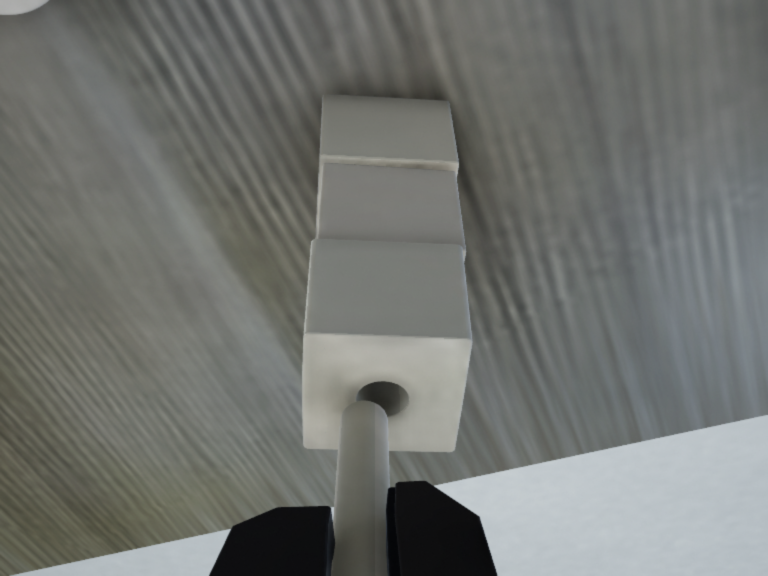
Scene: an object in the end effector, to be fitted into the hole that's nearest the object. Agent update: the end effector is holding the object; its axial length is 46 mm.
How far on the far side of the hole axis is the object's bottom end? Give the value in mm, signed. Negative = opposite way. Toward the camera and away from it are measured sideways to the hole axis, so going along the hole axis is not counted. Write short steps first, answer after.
Leading end at [363, 420], hole at [382, 399]
Gap along the axis ≈ 2.1 mm
Pushed straight in, it lands at [363, 411]
Its miss has a component of 11.1 px away from the camera
Scale that way ≈ 3.69 px/mm
Offset = 11.1 / 3.69 = 3.0 mm
Answer: 3.0
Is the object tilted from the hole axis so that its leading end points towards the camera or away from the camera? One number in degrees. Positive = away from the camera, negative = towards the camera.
18
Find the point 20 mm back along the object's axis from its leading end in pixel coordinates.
[362, 486]
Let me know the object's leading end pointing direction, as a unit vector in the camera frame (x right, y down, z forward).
[-0.01, -0.39, 0.92]
